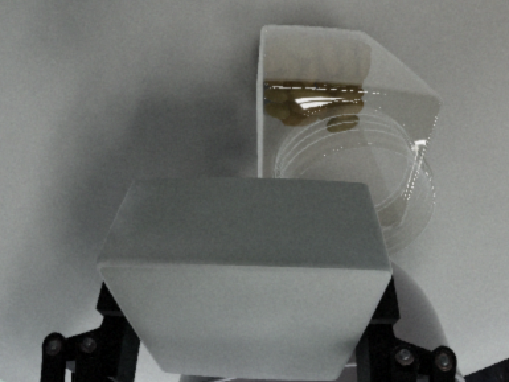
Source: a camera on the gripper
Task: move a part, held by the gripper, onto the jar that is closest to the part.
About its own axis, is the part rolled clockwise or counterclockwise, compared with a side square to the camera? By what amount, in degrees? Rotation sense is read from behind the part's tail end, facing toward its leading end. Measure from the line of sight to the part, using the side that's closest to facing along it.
4° counterclockwise
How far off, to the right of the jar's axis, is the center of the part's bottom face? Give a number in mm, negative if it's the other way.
-32
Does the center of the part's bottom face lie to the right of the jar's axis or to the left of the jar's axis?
Left
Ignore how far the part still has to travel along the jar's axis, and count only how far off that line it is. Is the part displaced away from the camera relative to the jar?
Yes
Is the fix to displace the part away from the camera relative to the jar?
No
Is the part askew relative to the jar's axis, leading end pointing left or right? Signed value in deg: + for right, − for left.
+2
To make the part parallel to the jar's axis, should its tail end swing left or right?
Right
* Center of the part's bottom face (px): (250, 258)
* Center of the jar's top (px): (359, 214)
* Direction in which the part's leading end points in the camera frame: [0.05, -0.80, 0.60]
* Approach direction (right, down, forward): [0.03, -0.79, 0.61]
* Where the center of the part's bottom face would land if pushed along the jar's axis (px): (251, 245)
